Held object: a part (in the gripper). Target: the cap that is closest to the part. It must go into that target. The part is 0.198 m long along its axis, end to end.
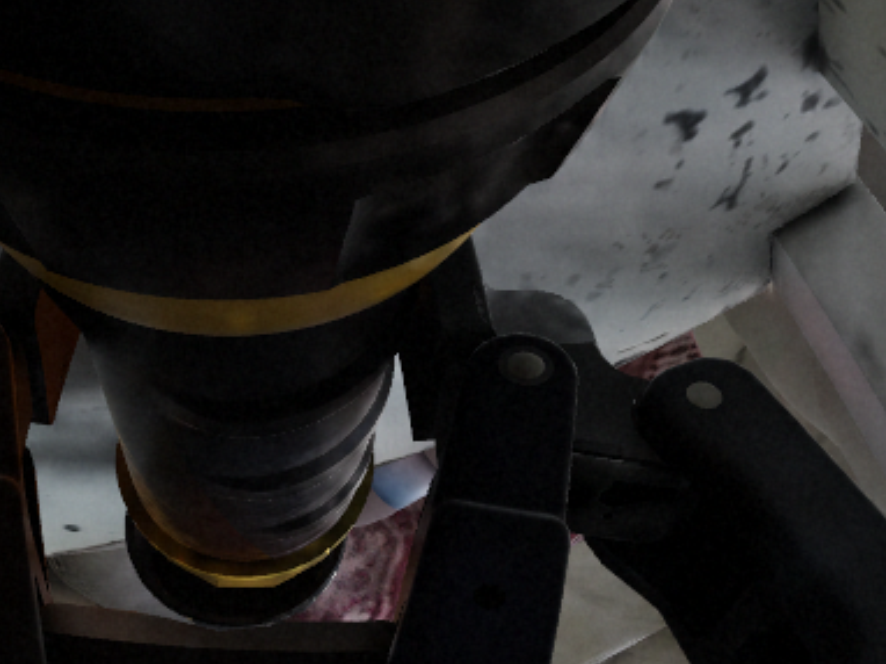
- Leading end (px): (245, 491)
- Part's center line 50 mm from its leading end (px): (242, 414)
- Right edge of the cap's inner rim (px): (338, 517)
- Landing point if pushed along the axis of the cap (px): (246, 516)

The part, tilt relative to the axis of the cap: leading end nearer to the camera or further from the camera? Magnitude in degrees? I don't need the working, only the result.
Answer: Further, 3 deg

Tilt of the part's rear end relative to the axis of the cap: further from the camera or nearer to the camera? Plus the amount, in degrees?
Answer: Nearer, 3 deg

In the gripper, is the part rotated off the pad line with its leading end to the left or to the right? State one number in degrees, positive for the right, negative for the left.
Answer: 2

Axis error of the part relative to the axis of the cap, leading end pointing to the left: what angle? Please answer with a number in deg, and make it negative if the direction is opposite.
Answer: 0
